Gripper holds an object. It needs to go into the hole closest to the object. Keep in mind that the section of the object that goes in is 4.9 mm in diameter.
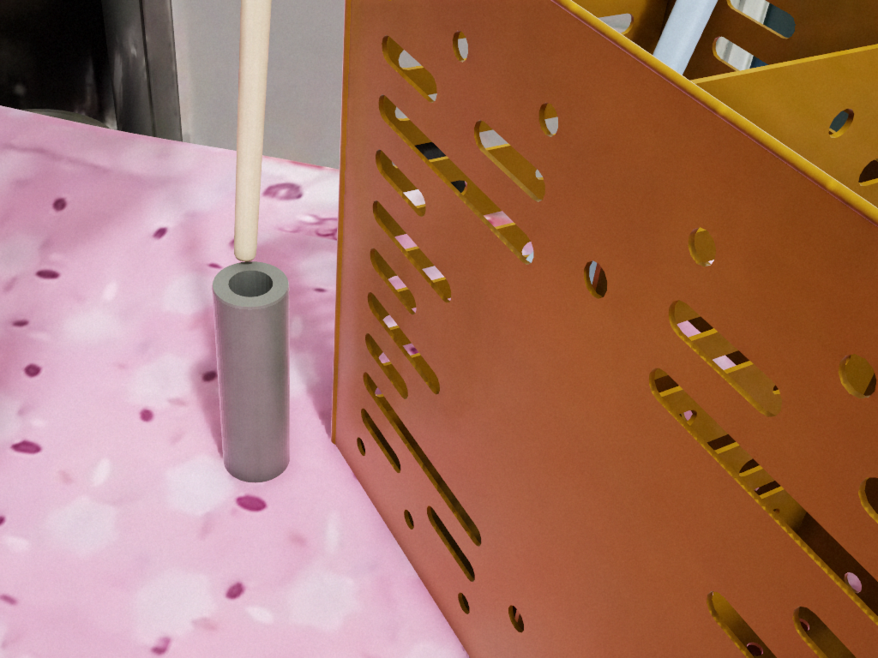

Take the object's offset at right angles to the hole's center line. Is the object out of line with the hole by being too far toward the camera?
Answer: No
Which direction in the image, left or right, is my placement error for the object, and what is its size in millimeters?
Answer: Left, 1 mm
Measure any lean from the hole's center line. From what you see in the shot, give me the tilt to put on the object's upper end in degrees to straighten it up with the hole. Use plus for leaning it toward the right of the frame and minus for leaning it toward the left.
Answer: -4°
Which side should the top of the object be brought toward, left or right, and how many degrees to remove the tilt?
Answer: Left, 4°
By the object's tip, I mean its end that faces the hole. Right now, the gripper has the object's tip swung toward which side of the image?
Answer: Left
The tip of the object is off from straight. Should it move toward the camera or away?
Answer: away
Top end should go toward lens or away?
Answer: toward
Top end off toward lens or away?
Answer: away
